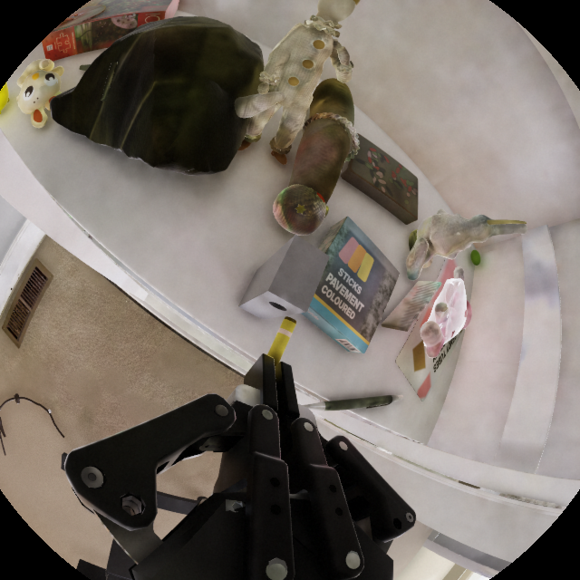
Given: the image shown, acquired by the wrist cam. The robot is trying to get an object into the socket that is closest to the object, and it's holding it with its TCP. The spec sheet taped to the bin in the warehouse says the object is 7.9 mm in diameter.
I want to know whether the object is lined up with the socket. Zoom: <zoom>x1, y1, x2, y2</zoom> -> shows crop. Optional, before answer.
<zoom>240, 280, 340, 380</zoom>
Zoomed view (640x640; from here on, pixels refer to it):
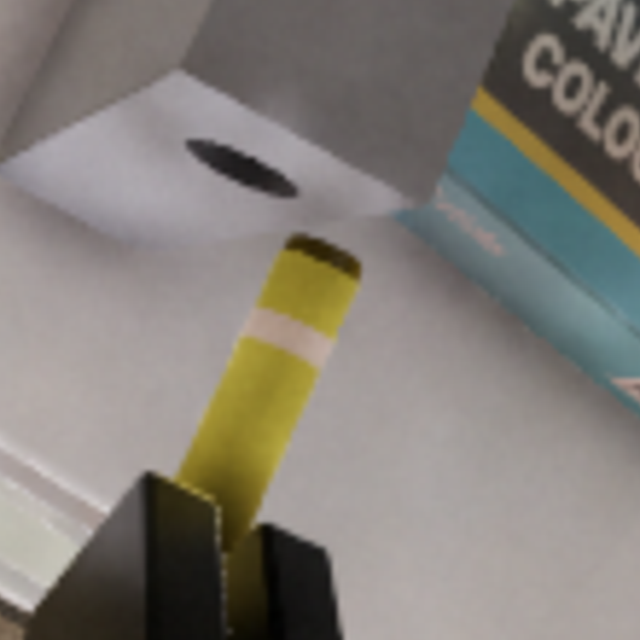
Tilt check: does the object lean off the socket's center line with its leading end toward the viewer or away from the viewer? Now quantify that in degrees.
0°
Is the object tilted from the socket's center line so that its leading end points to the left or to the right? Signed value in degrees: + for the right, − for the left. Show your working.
Leading end at (327, 250)
20 mm back along its center line: (236, 451)
If it were straight, that would be at (237, 451)
The difference has a component of 1.6 px to the left
At about 11.36 px/mm, that's 1.6 / 11.36 = 0.1 mm
Its tail end leans asin(0.1 / 20) = 0° that way
So: 0
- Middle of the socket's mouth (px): (242, 169)
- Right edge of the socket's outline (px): (299, 195)
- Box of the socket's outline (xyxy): [185, 139, 299, 198]
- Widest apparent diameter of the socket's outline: 125 px
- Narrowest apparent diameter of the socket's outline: 29 px
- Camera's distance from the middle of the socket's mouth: 13.9 cm
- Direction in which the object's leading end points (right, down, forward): [0.40, -0.86, 0.31]
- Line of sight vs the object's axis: 78°
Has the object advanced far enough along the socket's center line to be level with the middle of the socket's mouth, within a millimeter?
No
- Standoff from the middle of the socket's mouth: 2.9 mm
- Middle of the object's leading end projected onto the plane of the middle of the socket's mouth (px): (340, 221)
